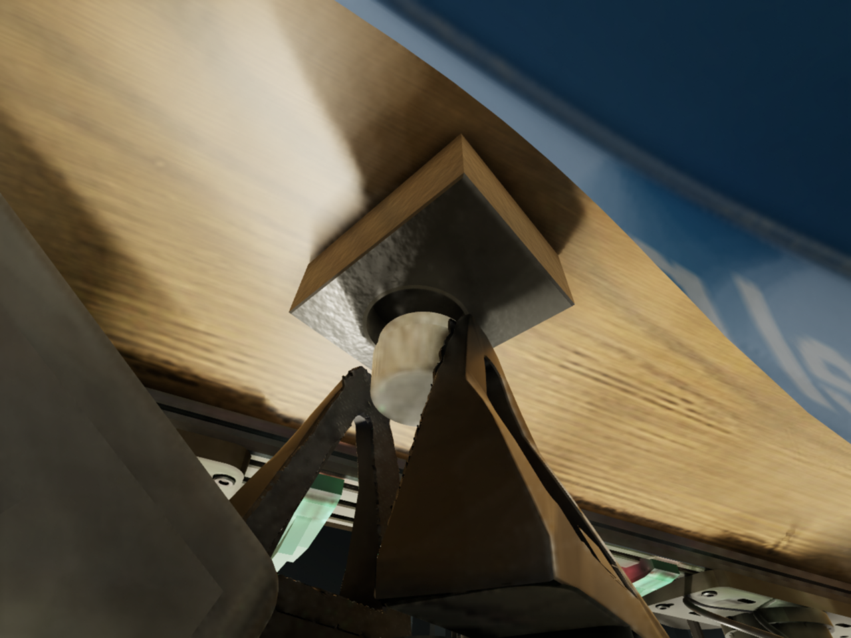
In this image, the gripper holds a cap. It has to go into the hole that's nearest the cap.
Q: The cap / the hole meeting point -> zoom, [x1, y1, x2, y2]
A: [310, 240, 520, 450]
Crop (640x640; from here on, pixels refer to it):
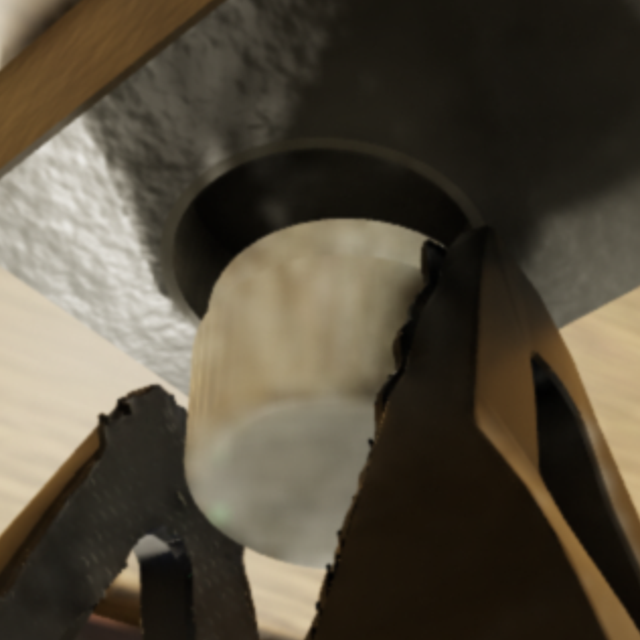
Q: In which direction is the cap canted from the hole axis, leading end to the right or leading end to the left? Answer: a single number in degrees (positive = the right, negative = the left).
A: -1
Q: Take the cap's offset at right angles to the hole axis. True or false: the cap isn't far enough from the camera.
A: False
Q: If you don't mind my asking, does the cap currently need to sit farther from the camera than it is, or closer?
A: closer
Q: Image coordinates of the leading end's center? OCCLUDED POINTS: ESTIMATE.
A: (348, 320)
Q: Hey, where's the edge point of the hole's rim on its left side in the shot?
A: (172, 259)
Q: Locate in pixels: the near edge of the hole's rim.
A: (332, 148)
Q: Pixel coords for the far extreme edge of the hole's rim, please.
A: (321, 371)
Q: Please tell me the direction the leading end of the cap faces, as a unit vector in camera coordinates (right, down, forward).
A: [0.03, -0.68, 0.73]
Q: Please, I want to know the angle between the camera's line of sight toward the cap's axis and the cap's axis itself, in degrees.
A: 46 deg
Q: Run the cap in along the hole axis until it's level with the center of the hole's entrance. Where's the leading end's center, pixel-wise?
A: (349, 304)
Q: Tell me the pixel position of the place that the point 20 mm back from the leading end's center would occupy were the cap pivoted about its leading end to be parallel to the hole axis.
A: (340, 478)
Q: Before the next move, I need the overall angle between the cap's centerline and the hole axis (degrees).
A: 1 deg
